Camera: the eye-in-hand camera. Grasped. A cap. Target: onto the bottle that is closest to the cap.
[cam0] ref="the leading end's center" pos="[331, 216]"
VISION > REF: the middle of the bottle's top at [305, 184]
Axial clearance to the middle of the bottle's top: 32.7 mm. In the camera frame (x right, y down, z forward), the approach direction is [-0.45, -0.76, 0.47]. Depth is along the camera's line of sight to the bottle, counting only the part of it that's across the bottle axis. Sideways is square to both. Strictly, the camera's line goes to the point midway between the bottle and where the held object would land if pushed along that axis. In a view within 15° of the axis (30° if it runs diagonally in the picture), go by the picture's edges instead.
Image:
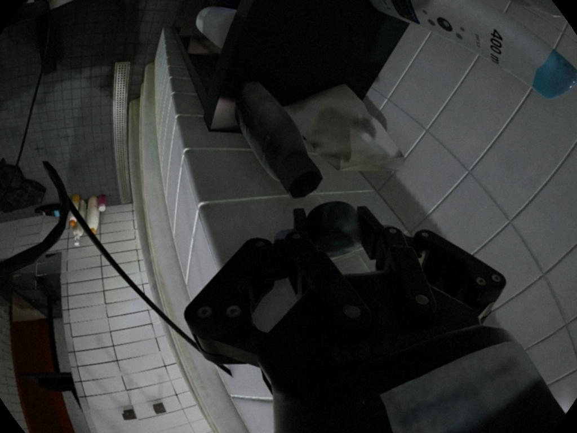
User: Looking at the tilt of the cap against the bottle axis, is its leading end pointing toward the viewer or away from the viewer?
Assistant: Away
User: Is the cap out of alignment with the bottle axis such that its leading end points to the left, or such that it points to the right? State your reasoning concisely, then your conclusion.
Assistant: Leading end at [331, 216]
20 mm back along its center line: [335, 241]
If it were straight, that would be at [346, 239]
The difference has a component of 10.3 px to the left
At about 1.52 px/mm, that's 10.3 / 1.52 = 6.8 mm
Its back end leans asin(6.8 / 20) = 20° that way, so its leading end points to the right
Answer: Right
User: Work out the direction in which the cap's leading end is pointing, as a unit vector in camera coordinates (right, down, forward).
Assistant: [-0.05, -0.81, 0.58]
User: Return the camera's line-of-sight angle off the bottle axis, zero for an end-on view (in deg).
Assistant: 58°
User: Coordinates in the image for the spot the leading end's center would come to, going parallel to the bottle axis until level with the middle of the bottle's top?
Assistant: [308, 183]
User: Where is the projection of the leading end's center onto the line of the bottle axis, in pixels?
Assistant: [328, 217]
